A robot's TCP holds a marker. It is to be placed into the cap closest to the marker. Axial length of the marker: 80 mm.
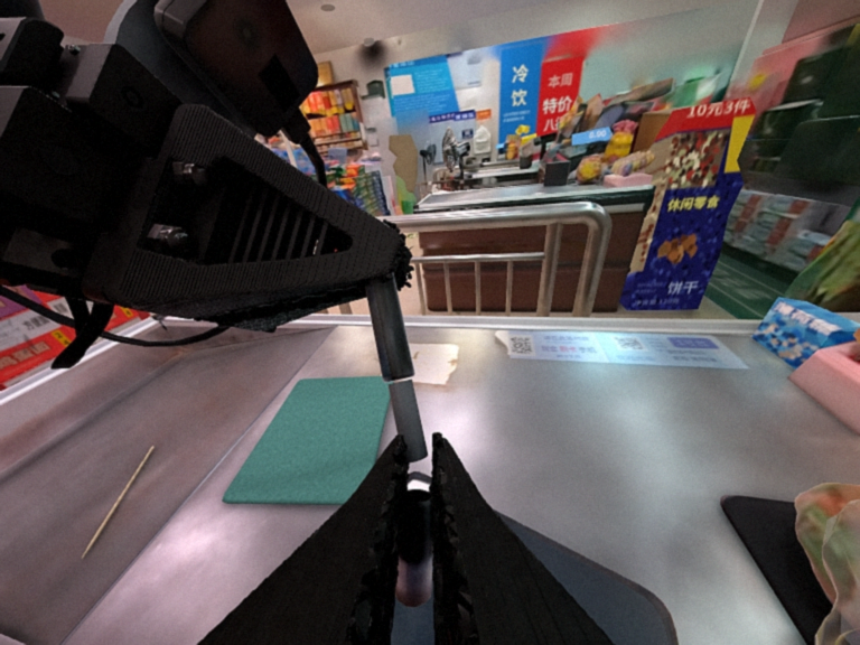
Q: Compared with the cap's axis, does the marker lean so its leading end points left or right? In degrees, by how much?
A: 14.9° right

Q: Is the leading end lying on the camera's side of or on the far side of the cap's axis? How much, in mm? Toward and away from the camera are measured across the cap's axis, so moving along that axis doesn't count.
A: 3 mm to the camera's side
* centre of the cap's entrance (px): (417, 495)
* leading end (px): (415, 458)
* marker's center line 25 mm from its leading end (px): (399, 376)
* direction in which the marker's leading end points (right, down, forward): [0.22, 0.96, -0.19]
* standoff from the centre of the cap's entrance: 12 mm
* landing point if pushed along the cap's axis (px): (413, 500)
